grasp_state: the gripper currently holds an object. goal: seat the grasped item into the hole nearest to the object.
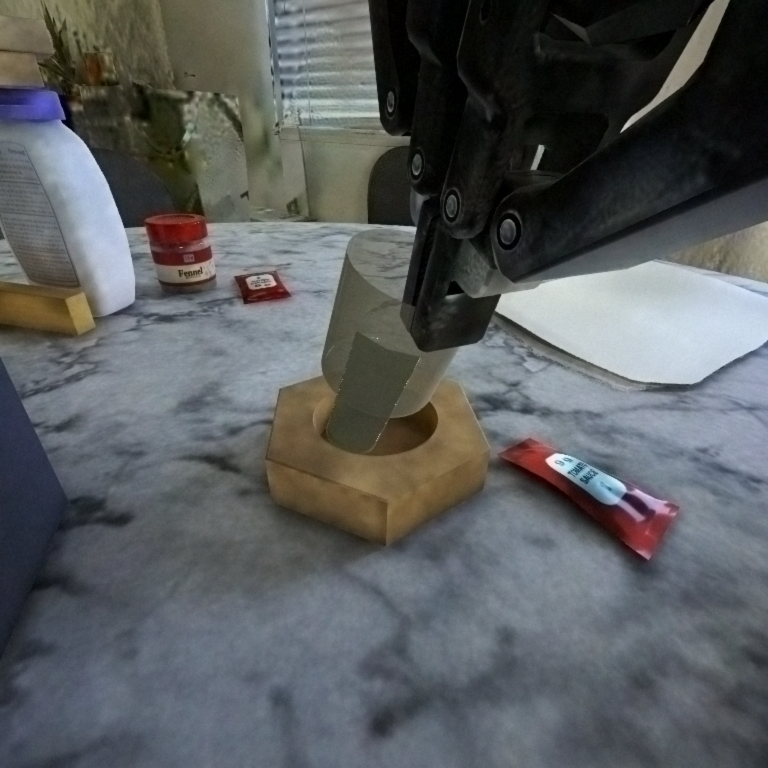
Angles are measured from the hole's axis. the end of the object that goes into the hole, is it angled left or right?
left

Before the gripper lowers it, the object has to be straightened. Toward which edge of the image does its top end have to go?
Left

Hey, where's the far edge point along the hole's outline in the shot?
[376, 382]

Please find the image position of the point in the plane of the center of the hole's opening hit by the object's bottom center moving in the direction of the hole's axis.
[376, 415]

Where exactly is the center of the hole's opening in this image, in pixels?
[375, 414]

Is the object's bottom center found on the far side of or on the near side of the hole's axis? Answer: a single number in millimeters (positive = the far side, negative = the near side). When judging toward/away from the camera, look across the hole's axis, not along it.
-0.3

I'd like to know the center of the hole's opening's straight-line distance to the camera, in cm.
17.5 cm

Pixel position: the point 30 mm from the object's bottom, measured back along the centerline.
[401, 312]

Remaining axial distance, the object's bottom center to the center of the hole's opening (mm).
18.3 mm

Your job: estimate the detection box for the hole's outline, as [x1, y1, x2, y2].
[313, 382, 437, 455]

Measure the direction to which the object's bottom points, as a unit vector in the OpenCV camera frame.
[-0.29, 0.69, 0.66]

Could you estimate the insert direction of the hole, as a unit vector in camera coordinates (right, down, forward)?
[-0.02, 0.86, 0.52]

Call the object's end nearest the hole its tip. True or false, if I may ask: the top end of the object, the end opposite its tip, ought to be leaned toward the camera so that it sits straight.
False

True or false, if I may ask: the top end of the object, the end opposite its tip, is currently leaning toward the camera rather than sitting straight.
True

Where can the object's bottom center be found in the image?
[377, 375]

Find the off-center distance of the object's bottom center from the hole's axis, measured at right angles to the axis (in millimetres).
0.5 mm
